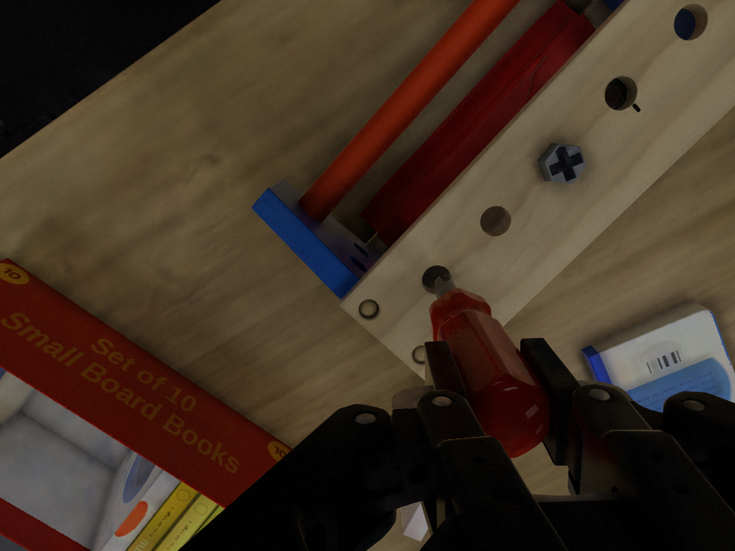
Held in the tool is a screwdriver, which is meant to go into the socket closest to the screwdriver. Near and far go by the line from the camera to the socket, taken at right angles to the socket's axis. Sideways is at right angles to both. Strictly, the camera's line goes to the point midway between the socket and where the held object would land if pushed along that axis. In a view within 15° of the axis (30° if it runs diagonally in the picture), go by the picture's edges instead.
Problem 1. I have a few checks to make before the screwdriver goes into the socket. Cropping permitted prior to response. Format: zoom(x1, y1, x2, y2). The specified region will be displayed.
zoom(390, 200, 490, 300)
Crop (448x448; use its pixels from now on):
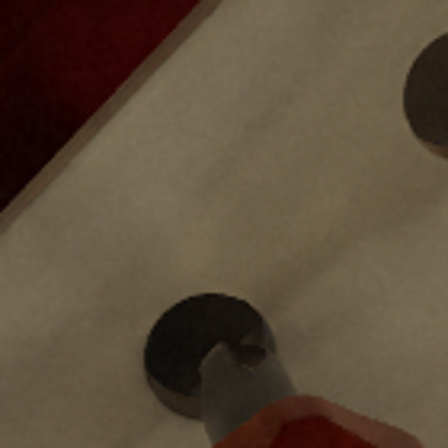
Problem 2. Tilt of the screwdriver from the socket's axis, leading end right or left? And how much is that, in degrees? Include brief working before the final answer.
Leading end at [227, 359]
20 mm back along its center line: [253, 414]
If it were straight, that would be at [251, 412]
The difference has a component of 0.1 px right
At about 9.74 px/mm, that's 0.1 / 9.74 = 0.0 mm
Its back end leans asin(0.0 / 20) = 0° that way
Answer: 0°
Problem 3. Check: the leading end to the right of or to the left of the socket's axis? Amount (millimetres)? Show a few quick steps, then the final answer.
Leading end at [227, 359], socket at [210, 358]
Gap along the axis ≈ 2.0 mm
Pushed straight in, it lands at [224, 354]
Its miss has a component of 14.4 px right
Scale that way ≈ 8.96 px/mm
Offset = 14.4 / 8.96 = 1.6 mm
Answer: 1.6 mm right
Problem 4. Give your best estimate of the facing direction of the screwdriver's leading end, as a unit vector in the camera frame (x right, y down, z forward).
[0.00, -0.28, 0.96]
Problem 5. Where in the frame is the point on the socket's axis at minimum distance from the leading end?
[212, 362]
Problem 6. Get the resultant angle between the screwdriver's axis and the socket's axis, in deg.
1
